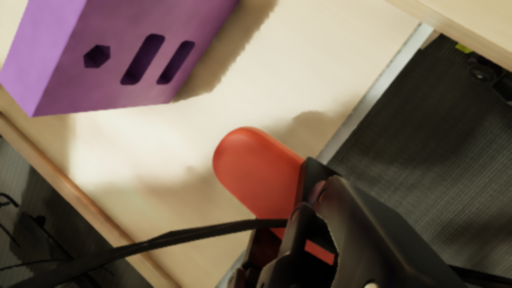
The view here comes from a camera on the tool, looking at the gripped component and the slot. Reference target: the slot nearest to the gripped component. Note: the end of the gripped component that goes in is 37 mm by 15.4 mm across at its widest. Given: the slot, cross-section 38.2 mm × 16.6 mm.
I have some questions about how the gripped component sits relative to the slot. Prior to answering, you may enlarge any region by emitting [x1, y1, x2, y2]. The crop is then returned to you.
[40, 0, 300, 260]
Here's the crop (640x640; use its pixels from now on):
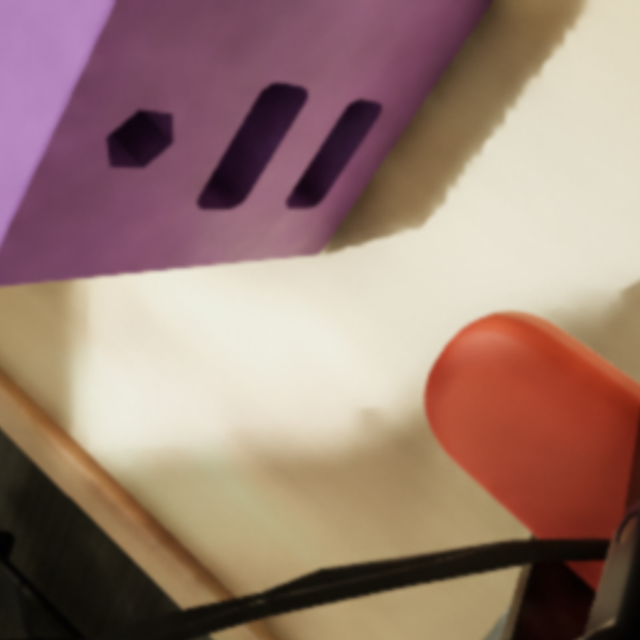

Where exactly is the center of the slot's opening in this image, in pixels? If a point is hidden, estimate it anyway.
x=252, y=149

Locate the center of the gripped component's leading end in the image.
x=448, y=349

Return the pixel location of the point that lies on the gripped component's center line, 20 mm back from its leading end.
x=516, y=403

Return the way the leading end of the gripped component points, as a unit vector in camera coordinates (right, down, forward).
[-0.78, -0.61, 0.15]

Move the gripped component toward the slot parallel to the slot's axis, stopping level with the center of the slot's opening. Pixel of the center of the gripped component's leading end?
x=253, y=148

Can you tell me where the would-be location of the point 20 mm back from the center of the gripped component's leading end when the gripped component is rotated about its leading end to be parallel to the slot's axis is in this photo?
x=509, y=411

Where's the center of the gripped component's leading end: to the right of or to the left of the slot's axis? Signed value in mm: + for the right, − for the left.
+0.4

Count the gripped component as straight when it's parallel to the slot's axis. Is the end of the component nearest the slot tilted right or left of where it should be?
left

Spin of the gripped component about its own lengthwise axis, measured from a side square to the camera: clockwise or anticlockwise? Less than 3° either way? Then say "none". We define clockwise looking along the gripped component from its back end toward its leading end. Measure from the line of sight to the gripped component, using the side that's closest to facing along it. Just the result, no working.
Anticlockwise

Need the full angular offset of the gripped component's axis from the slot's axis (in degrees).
7
